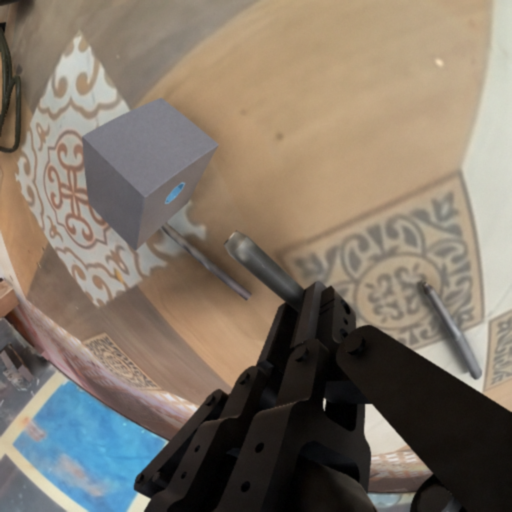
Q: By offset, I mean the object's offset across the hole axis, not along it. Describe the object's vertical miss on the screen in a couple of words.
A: Too far up
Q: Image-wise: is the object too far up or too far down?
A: Too far up
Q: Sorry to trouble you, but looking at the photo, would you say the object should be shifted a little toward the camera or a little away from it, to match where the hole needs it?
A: away
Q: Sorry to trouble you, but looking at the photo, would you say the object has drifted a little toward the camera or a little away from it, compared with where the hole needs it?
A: toward
